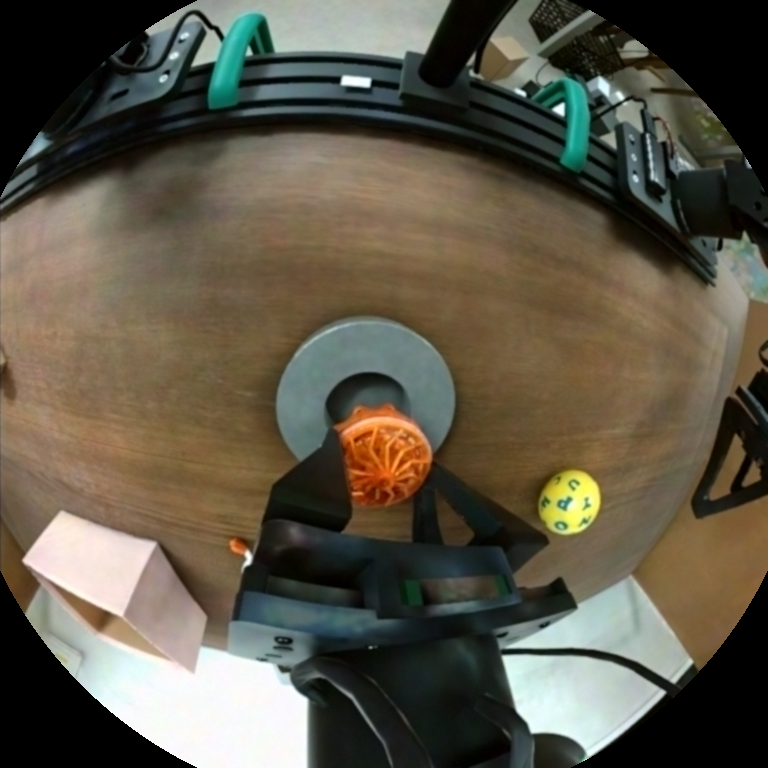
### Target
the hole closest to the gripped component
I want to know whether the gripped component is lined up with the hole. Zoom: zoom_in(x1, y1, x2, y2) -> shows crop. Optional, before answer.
zoom_in(260, 340, 450, 530)
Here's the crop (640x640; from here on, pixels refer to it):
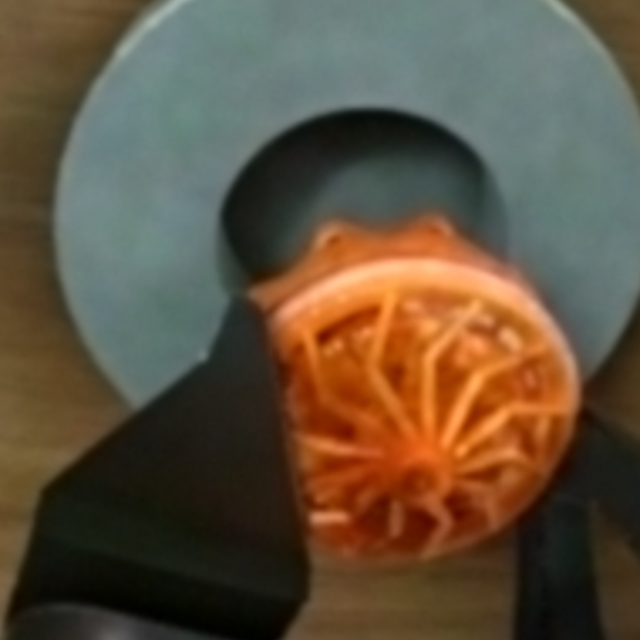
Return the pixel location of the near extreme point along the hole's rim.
(333, 110)
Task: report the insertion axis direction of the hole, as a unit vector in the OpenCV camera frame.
[-0.15, -0.34, 0.93]
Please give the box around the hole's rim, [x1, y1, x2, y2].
[214, 108, 509, 374]
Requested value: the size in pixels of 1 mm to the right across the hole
5.6
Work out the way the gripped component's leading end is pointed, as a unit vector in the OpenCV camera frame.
[-0.15, -0.32, 0.94]
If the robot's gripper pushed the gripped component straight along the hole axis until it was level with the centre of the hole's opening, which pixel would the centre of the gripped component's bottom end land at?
(374, 294)
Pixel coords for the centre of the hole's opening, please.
(364, 249)
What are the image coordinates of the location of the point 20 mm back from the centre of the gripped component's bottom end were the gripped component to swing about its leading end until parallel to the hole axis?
(403, 420)
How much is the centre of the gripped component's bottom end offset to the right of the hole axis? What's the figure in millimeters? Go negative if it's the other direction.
0.0
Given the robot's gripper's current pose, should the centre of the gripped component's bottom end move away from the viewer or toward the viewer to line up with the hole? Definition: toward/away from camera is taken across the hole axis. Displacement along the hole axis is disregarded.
toward
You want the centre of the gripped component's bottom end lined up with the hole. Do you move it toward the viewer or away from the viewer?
toward
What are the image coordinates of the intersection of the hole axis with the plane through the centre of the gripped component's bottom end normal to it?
(375, 301)
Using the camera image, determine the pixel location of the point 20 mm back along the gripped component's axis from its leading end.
(403, 417)
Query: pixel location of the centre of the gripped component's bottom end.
(387, 349)
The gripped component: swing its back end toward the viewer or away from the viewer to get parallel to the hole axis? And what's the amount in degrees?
1 deg away
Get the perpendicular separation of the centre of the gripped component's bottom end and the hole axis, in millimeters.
9.4
